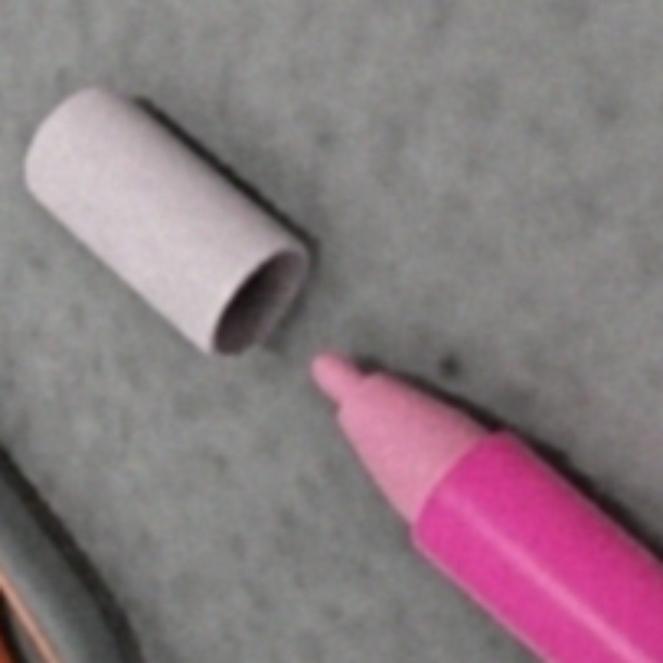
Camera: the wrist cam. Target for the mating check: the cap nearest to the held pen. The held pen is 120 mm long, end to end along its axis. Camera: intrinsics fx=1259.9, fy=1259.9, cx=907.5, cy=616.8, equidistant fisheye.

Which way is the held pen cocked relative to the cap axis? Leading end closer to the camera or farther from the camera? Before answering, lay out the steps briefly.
If it were straight, the held pen would be seen about 69° from end-on
It's seen about 65° from end-on
Its rear end leans 69 - 65 = 4° closer to the camera, so its leading end points farther from the camera
Answer: Farther

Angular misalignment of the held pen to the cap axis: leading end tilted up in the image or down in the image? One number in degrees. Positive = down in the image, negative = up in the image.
-2

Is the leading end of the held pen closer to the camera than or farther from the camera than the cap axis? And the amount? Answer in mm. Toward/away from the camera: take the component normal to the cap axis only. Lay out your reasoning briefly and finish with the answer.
Leading end at (320, 361), cap at (259, 303)
Gap along the axis ≈ 9.9 mm
Pushed straight in, it lands at (261, 310)
Its miss has a component of 5.6 px farther from the camera
Scale that way ≈ 3.52 px/mm
Offset = 5.6 / 3.52 = 1.6 mm
Answer: Farther, 1.6 mm
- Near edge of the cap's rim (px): (239, 285)
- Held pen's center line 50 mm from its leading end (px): (651, 652)
